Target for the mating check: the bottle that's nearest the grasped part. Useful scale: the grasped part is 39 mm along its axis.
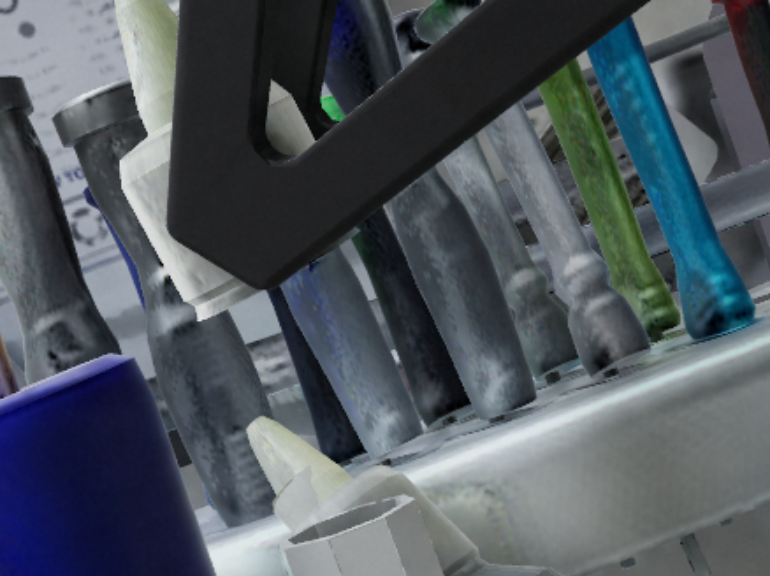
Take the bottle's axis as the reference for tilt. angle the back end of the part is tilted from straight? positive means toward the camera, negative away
+4°

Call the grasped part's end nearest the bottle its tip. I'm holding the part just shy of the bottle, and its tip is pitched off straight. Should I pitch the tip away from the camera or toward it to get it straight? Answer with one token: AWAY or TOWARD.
TOWARD

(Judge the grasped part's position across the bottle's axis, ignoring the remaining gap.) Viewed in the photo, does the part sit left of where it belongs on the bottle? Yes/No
No

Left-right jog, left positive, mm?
2.9 mm

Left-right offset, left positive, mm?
-2.9 mm

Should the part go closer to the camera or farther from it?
Closer

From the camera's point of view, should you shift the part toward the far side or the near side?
The near side

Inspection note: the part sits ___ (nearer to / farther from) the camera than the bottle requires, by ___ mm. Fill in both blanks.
Farther from, 3.0 mm

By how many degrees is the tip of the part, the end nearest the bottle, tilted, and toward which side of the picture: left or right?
8° to the right

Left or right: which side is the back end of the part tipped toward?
Left

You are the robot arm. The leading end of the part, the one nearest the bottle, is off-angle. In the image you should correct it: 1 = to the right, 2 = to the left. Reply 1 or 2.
2
